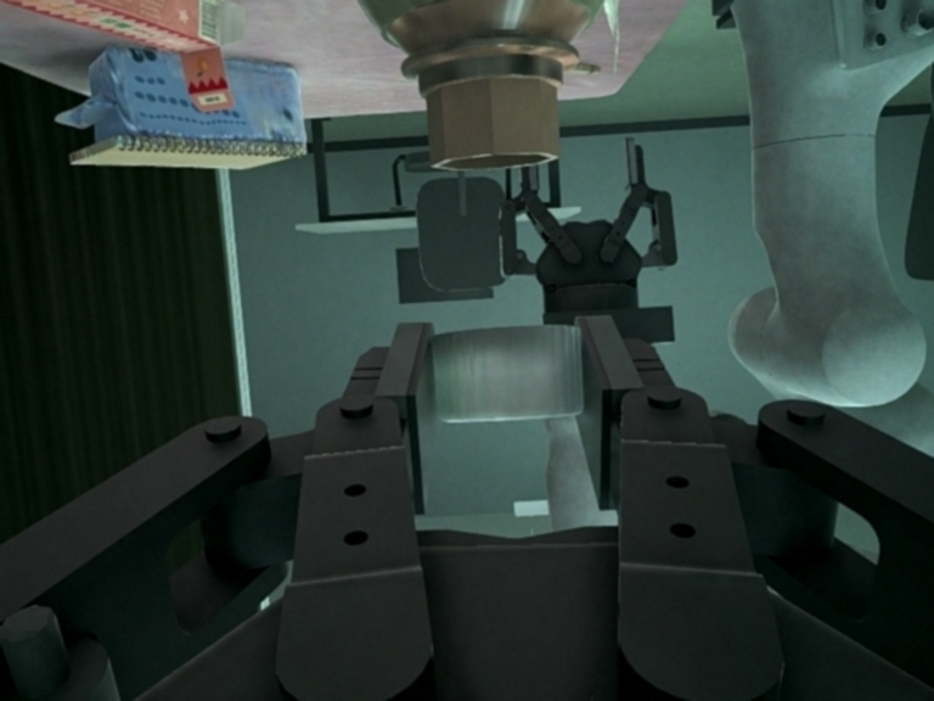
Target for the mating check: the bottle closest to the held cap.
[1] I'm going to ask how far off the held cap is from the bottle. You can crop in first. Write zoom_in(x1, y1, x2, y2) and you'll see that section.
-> zoom_in(290, 70, 650, 430)
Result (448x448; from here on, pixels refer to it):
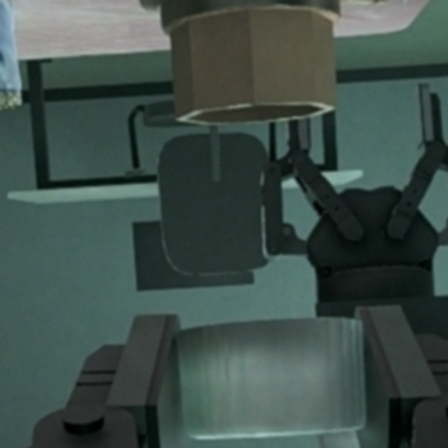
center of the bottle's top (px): (256, 114)
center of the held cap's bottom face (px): (269, 326)
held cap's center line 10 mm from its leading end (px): (273, 391)
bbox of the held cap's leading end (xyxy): [177, 317, 363, 335]
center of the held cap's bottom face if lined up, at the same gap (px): (268, 330)
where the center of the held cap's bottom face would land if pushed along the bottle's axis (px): (258, 118)

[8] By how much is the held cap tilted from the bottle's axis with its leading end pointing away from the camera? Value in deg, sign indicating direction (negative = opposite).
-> 10

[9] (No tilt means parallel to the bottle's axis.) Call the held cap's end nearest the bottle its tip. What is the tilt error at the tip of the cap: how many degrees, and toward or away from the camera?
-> 10° away from the camera
